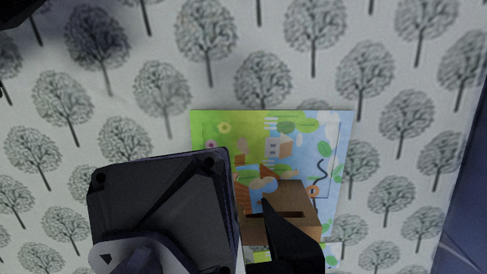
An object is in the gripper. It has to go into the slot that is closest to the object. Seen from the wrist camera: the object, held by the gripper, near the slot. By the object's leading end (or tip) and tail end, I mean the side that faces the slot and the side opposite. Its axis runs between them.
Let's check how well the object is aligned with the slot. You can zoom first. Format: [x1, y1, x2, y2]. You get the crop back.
[130, 4, 400, 274]
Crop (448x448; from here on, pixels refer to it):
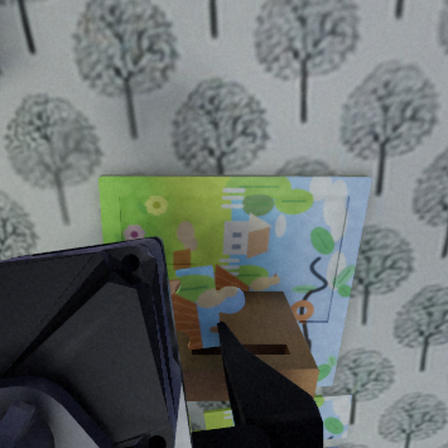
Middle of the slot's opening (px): [240, 349]
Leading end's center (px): [177, 350]
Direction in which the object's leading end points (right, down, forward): [0.11, 0.90, 0.42]
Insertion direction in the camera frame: [-0.03, 0.92, 0.38]
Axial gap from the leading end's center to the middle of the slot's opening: 6 mm
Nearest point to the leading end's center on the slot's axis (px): [241, 338]
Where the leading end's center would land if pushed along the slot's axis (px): [176, 361]

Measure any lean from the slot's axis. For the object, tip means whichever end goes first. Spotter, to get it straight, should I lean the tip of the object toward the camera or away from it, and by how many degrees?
Toward the camera, 3°

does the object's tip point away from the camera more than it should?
yes

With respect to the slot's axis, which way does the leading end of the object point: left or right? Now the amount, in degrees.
Right, 8°

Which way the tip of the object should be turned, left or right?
It should be turned to the left.

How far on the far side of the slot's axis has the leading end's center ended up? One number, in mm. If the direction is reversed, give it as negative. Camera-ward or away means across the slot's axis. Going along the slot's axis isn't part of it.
-12
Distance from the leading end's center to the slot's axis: 32 mm
